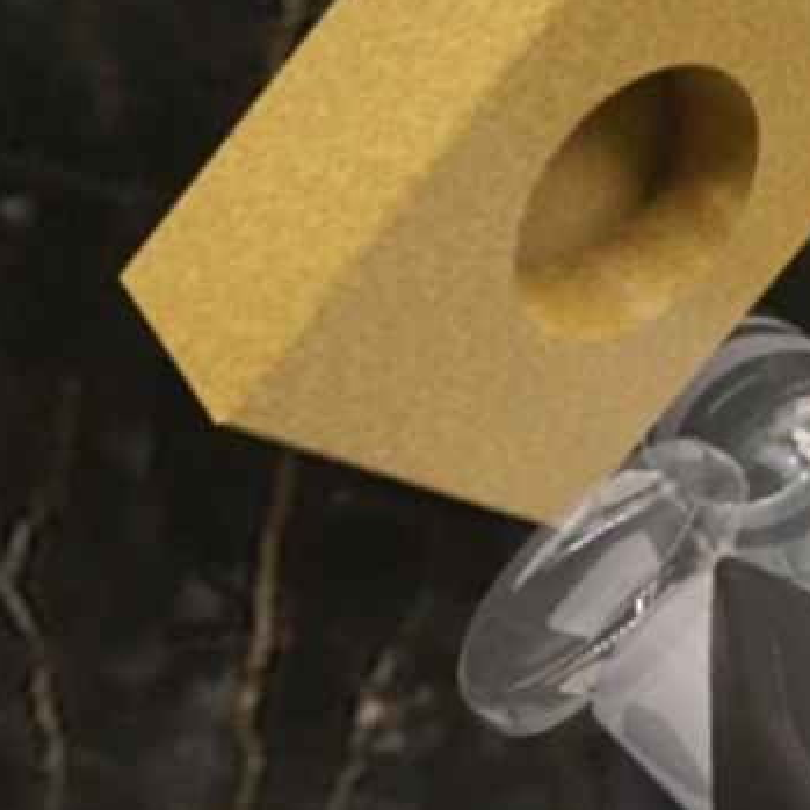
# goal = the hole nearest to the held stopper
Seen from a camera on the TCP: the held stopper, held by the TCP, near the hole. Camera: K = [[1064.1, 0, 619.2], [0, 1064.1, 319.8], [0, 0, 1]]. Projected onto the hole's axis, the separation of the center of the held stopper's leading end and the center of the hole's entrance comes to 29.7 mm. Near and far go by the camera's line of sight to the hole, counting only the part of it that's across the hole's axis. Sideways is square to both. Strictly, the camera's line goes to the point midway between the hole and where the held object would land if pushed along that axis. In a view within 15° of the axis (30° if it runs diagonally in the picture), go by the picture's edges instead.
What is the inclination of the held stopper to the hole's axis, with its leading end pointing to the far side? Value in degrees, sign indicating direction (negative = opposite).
-6
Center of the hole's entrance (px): (644, 211)
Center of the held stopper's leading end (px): (592, 568)
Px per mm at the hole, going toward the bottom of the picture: 7.8
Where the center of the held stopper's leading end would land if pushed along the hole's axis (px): (449, 406)
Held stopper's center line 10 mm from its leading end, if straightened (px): (650, 633)
